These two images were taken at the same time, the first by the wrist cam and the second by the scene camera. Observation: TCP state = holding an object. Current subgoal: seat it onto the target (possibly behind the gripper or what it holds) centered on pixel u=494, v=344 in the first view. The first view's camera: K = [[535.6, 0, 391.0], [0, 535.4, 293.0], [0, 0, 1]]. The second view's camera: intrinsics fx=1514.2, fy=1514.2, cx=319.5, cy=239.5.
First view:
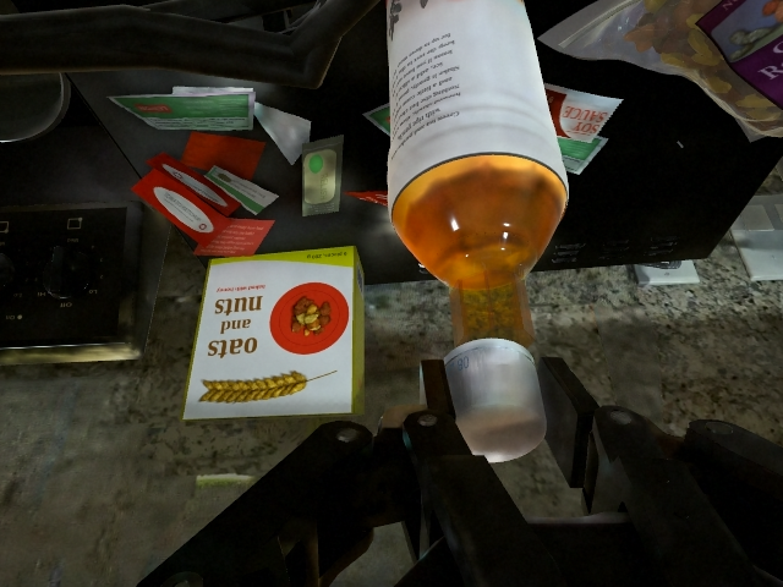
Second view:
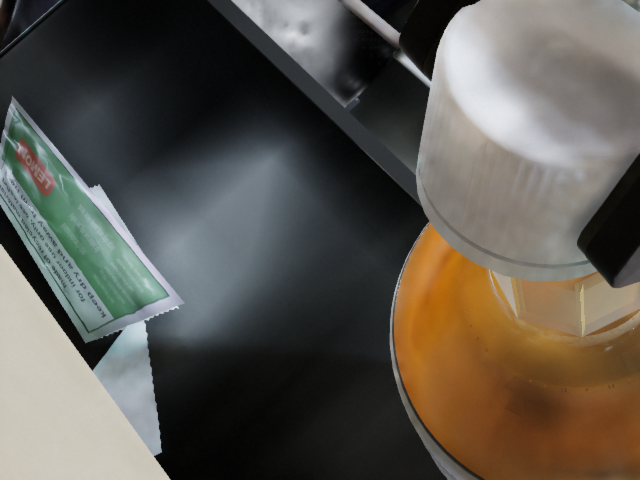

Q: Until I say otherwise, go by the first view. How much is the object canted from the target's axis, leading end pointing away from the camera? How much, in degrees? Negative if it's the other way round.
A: +19

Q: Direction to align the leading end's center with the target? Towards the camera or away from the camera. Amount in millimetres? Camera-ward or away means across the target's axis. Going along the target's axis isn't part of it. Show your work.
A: The first view: leading end at (486,371), target at (494,344)
The second view: leading end at (530,186), target at (570,203)
Let g be the gap along the axis, d the offset away from the first view's camera, and s the offset to the right in the first view
s ≈ -3.9 mm
In the first view it looks 8.1 mm out along the axis: 0.91 g + 0.41 d = 8.1
In the second view it looks 2.5 mm out along the axis: 0.36 g - 0.71 d - 0.6 s = 2.5
Solving: g = 7.3 mm, d = 3.5 mm
So: 3.5 mm towards

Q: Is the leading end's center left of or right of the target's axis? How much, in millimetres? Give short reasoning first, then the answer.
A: Leading end at (486,371), target at (494,344)
Gap along the axis ≈ 7.4 mm
Pushed straight on, it lands at (483,350)
Its miss has a component of 12.0 px left
Scale that way ≈ 3.12 px/mm
Offset = 12.0 / 3.12 = 3.8 mm
So: 3.8 mm left
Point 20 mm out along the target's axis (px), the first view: (503,404)
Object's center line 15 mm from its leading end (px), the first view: (491,409)
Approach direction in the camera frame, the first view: [-0.04, -0.86, 0.51]
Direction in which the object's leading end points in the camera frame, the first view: [0.02, -0.65, 0.76]
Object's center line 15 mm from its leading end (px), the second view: (551,116)
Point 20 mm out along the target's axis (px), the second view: (568,146)
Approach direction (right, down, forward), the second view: [0.17, 0.34, 0.93]
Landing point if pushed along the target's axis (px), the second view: (532,206)
